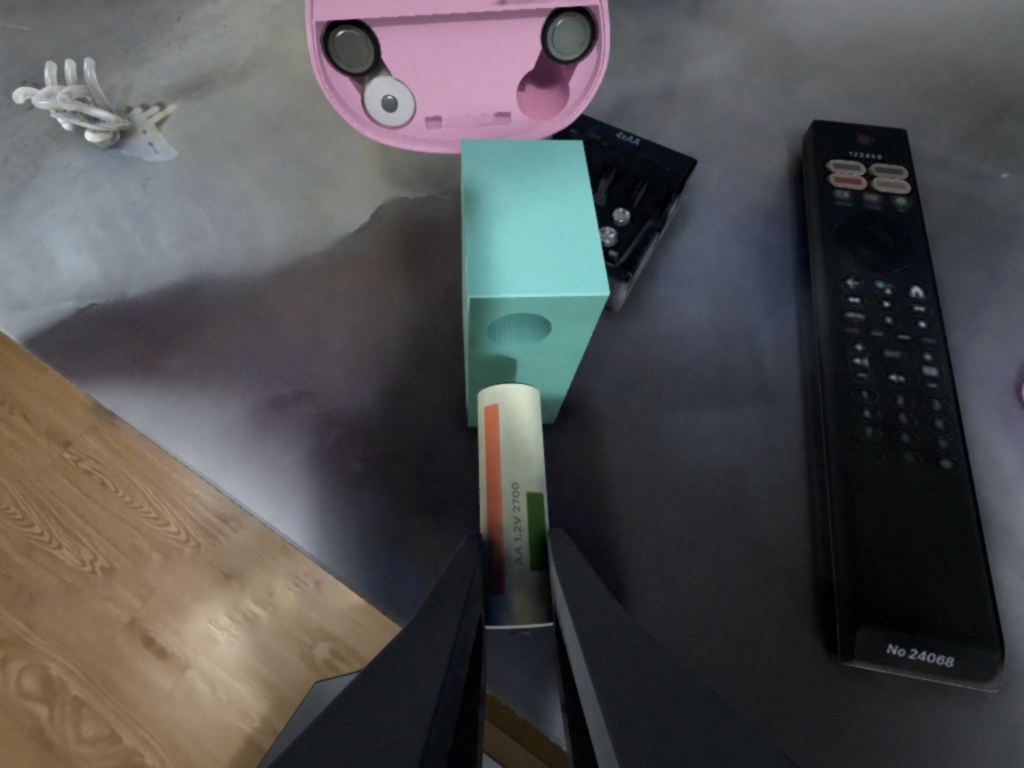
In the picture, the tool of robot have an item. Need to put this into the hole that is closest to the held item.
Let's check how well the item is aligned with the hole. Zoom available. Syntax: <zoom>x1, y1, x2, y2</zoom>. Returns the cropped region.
<zoom>340, 190, 840, 690</zoom>
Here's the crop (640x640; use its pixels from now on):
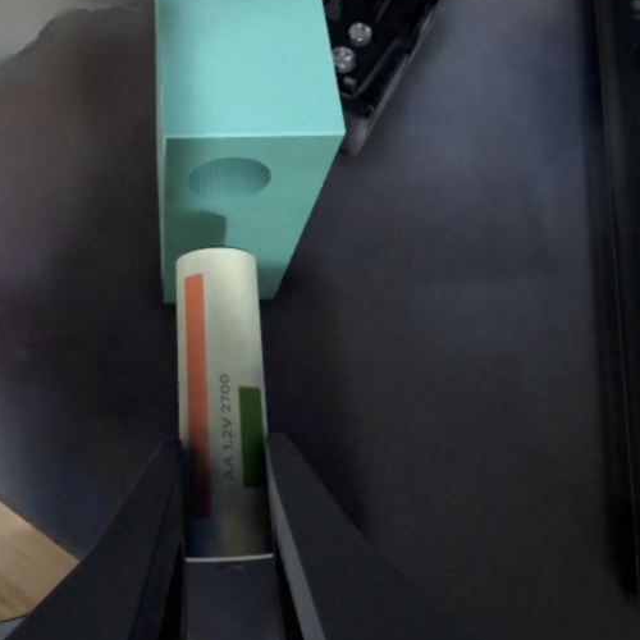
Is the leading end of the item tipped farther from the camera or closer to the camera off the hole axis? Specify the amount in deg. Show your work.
If it were straight, the item would be seen about 66° from end-on
It's seen about 69° from end-on
Its back end leans 69 - 66 = 3° farther from the camera, so its leading end points closer to the camera
=> Closer, 3°
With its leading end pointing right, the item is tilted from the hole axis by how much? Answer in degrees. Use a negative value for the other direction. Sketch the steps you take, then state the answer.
Leading end at [215, 258]
50 mm back along its center line: [229, 567]
If it were straight, that would be at [239, 567]
The difference has a component of 10.7 px left
At about 6.7 px/mm, that's 10.7 / 6.7 = 1.6 mm
Its back end leans asin(1.6 / 50) = 2° that way, so its leading end points right
=> 2
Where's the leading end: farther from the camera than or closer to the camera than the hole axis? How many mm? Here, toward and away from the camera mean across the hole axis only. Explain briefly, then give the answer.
Leading end at [215, 258], hole at [229, 180]
Gap along the axis ≈ 22.9 mm
Pushed straight in, it lands at [207, 149]
Its miss has a component of 32.2 px closer to the camera
Scale that way ≈ 2.61 px/mm
Offset = 32.2 / 2.61 = 12.3 mm
=> Closer, 12.3 mm
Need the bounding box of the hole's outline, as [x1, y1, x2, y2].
[187, 157, 271, 200]
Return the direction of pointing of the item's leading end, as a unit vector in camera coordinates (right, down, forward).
[-0.04, -0.93, 0.37]
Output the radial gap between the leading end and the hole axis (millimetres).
12.9 mm
